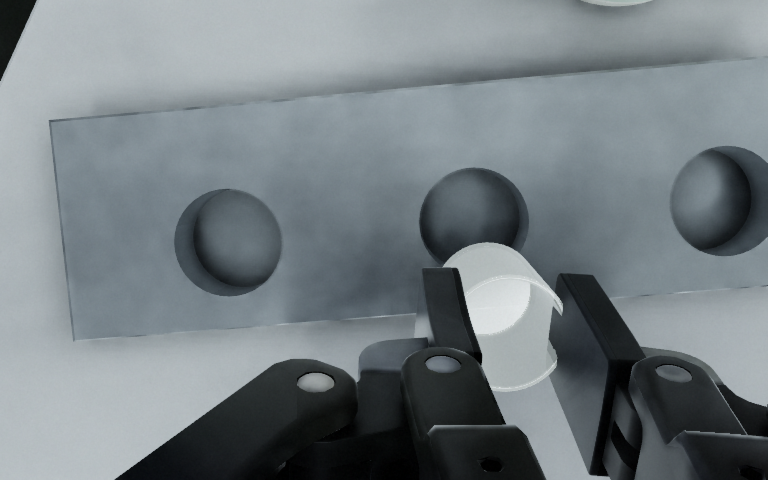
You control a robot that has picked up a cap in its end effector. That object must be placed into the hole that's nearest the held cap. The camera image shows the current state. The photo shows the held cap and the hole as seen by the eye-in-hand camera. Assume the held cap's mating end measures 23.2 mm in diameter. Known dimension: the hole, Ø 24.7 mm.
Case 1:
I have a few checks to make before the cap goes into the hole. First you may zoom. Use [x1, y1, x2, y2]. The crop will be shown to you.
[250, 30, 700, 480]
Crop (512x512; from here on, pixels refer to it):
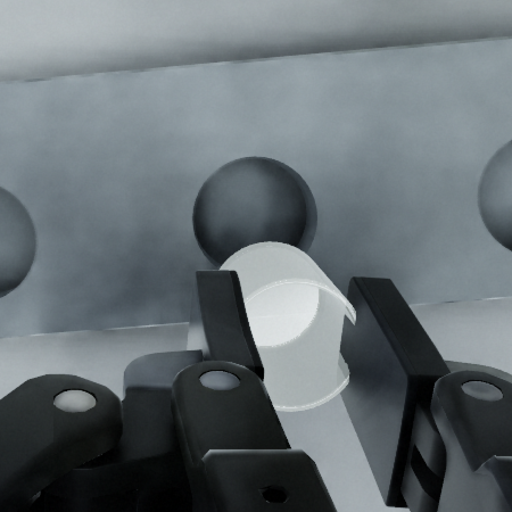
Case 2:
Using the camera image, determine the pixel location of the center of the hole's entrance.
[254, 218]
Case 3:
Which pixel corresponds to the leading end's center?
[267, 296]
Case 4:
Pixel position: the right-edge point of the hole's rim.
[317, 218]
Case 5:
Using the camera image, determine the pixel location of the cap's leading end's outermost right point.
[325, 295]
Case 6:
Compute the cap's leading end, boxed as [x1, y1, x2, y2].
[209, 240, 324, 351]
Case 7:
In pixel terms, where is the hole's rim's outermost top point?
[255, 156]
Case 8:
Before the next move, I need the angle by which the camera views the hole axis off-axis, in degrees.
5.0°
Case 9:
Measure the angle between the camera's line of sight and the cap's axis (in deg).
19.2°
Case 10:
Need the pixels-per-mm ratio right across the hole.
5.0
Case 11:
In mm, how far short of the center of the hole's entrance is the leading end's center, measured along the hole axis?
Unclear when looking along the axis: roughly 0 to 8 mm. A side view would settle it.
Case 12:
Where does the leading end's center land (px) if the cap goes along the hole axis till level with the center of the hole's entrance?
[265, 293]
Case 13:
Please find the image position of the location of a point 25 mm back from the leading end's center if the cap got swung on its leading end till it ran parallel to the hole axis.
[279, 315]
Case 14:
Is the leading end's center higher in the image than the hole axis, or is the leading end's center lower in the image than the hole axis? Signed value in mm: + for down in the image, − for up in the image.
15.0
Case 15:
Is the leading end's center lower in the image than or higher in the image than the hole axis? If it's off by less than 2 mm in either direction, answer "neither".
lower
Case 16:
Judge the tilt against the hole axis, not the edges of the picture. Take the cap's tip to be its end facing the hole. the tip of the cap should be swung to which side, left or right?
right
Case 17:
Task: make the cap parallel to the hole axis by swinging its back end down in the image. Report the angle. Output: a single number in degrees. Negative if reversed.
-9.6
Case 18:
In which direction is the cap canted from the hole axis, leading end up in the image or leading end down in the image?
up
